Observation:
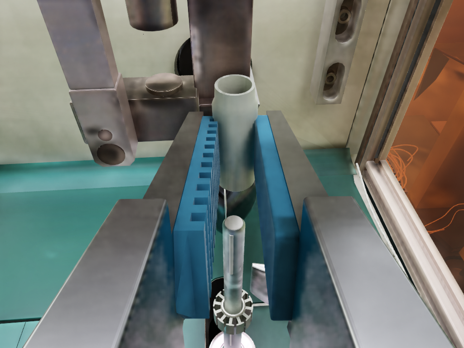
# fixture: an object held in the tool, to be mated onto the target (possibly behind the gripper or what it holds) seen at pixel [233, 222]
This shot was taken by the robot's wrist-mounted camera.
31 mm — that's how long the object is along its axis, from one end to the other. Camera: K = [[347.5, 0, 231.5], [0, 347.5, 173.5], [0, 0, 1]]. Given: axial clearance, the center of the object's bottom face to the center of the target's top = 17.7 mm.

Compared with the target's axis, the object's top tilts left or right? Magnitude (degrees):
1° left

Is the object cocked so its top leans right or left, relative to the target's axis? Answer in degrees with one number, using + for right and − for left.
-1
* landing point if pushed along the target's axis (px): (235, 216)

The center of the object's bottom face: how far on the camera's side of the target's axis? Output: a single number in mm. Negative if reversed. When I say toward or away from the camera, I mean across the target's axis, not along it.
-2
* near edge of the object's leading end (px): (235, 192)
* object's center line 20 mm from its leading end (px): (235, 122)
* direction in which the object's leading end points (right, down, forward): [0.02, 0.71, 0.71]
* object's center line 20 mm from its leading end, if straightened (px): (236, 121)

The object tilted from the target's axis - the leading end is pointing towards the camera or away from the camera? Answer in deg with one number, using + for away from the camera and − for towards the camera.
0
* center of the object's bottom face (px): (235, 178)
